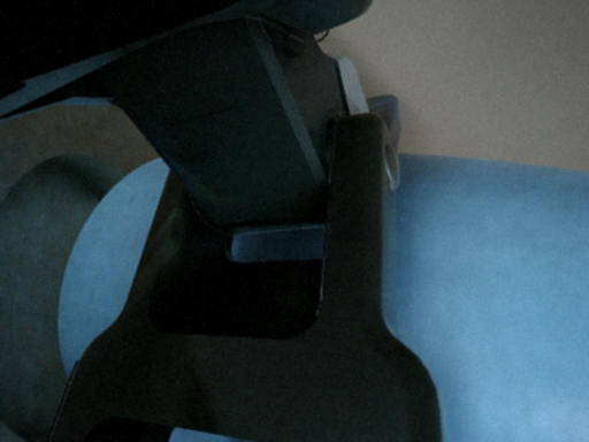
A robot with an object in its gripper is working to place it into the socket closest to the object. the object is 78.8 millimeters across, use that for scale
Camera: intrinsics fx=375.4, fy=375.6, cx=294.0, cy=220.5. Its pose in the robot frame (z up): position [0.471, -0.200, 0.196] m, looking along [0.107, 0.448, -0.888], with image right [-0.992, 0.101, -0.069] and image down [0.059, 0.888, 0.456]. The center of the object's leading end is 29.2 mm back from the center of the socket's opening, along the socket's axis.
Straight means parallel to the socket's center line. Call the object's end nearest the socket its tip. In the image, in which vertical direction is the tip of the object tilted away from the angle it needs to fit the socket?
Up

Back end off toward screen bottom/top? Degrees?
Toward screen bottom, 9°

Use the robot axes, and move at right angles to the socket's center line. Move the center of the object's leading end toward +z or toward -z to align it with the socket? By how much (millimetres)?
+z, 2 mm

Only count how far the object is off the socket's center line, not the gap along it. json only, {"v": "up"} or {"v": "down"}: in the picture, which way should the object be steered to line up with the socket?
{"v": "up"}

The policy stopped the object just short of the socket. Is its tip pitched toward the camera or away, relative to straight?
Its tip is pitched away from the camera.

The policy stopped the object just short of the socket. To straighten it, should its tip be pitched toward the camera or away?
Its tip should be pitched toward the camera.

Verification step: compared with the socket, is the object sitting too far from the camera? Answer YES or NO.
YES

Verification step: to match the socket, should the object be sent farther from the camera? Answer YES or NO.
NO

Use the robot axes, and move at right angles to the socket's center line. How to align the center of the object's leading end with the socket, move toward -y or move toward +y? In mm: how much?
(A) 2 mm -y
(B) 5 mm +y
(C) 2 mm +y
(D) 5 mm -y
A

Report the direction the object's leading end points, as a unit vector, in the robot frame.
[0.90, 0.12, -0.41]

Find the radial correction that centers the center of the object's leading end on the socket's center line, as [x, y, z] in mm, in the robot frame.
[0.0, -2.5, 1.6]
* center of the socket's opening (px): [99, 289]
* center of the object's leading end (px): [198, 289]
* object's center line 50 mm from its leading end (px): [359, 317]
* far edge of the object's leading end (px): [272, 292]
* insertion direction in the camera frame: [-0.99, 0.06, 0.11]
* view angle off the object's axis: 46°
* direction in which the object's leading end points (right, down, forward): [-0.85, -0.03, 0.52]
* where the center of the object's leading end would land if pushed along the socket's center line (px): [105, 293]
